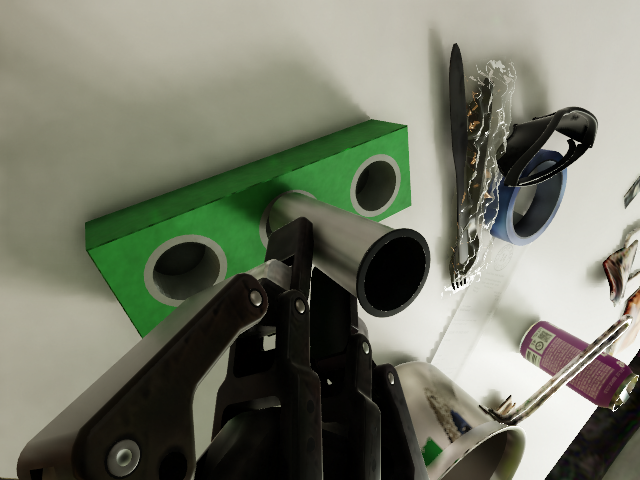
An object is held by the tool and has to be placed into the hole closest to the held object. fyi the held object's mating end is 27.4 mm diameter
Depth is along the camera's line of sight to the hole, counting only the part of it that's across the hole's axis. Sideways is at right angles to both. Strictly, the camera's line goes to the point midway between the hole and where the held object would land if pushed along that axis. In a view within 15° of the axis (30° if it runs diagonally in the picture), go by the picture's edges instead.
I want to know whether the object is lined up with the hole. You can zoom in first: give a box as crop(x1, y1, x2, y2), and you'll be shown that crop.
crop(200, 90, 460, 350)
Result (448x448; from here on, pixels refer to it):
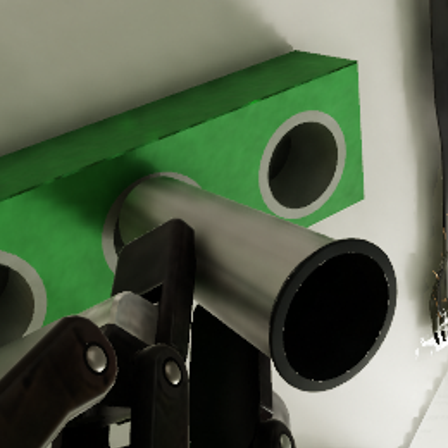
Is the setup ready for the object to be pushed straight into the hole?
No. Swing the object's rear end 3 deg down in the image and 4 deg away from the camera, pivoting on its leading end. Shift the object 3.1 mm down in the image and 6.6 mm away from the camera. Then slide it straight in.
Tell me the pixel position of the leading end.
[158, 218]
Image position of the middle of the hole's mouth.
[159, 231]
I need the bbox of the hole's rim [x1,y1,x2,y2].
[113, 184, 202, 277]
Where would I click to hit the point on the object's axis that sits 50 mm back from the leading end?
[249, 269]
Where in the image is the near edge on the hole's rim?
[124, 206]
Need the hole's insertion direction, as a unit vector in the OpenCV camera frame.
[-0.52, -0.37, 0.77]
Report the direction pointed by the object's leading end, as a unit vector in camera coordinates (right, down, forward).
[-0.50, -0.30, 0.81]
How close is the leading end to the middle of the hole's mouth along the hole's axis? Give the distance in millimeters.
5.0 mm
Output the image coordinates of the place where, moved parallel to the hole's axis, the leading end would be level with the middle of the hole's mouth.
[151, 213]
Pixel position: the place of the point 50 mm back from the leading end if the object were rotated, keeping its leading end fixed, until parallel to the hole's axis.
[251, 284]
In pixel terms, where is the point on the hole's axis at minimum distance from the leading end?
[166, 237]
